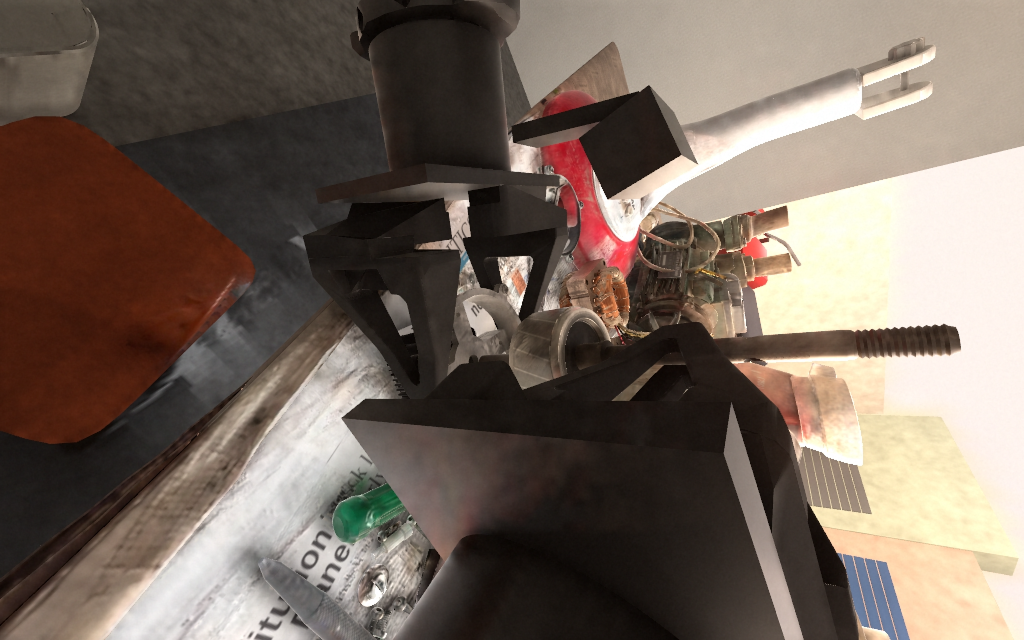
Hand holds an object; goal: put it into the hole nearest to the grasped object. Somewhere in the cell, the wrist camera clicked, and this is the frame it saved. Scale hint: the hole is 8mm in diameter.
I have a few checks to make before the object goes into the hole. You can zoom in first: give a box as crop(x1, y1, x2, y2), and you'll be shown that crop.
crop(450, 310, 550, 410)
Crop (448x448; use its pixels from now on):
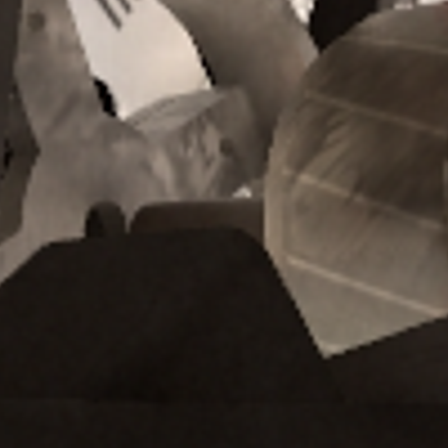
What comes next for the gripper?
Swing the object's rear end 8.8 deg to the far side, pivoting on its leading end. Move the object 1 mm toward the top of the picture and 4 mm to the near side. Then slide it straight in.
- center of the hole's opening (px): (106, 232)
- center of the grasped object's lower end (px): (153, 234)
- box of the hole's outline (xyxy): [84, 199, 127, 265]
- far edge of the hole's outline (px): (128, 231)
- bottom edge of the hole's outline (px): (108, 266)
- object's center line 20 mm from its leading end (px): (266, 228)
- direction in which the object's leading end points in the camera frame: [-0.71, 0.11, 0.69]
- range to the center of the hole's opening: 20.4 cm
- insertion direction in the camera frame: [-0.81, 0.11, 0.57]
